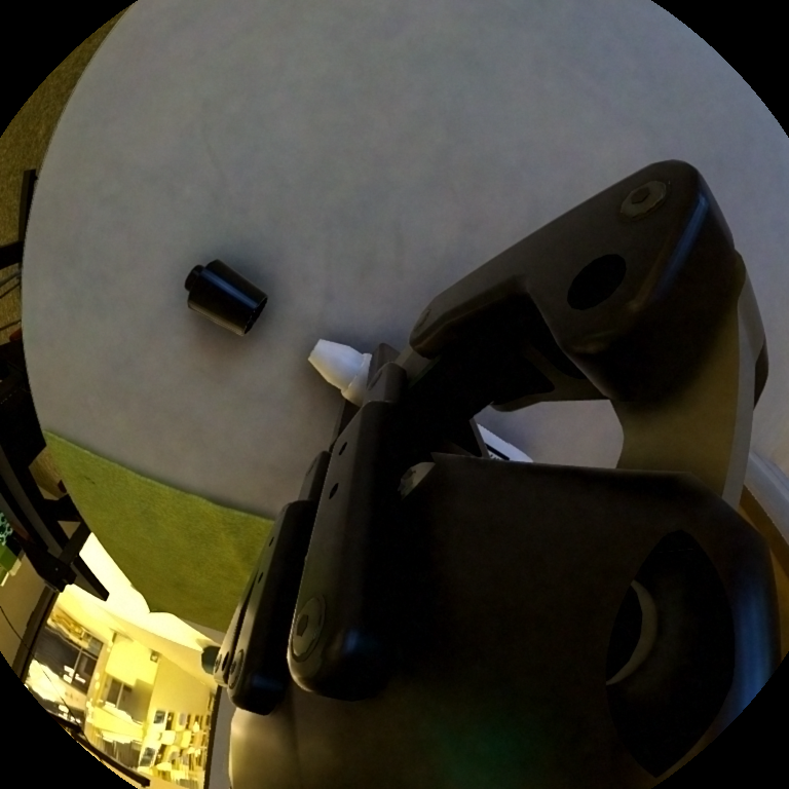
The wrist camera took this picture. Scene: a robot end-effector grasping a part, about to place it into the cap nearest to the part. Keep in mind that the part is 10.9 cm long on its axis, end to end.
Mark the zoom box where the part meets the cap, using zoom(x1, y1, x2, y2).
zoom(230, 240, 400, 410)
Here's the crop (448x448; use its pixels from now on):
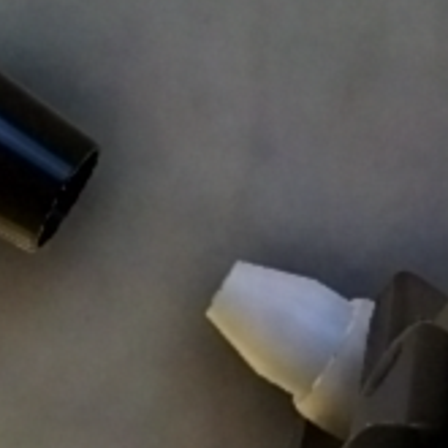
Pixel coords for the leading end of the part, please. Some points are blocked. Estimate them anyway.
(221, 287)
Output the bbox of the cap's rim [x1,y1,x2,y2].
[37, 149, 98, 247]
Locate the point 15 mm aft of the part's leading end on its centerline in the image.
(317, 345)
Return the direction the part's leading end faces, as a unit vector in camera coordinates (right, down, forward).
[-0.81, -0.49, -0.33]
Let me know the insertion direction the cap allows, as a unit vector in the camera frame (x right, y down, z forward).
[-0.80, -0.49, -0.33]
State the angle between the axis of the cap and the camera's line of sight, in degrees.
81 degrees
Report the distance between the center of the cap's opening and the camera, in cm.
11.4 cm
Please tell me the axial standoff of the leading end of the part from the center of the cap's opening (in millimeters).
23.4 mm
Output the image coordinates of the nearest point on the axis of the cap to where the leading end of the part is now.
(218, 291)
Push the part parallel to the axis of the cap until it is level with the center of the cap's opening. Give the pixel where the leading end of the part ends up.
(71, 194)
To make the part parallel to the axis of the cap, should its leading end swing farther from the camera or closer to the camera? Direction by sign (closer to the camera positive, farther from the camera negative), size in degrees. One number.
0
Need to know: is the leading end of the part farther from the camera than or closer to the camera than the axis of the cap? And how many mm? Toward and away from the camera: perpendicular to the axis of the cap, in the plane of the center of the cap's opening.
Hard to tell from this view: probably between 6.0 mm closer and 5.0 mm farther. I'd look again from closer, or from another side.
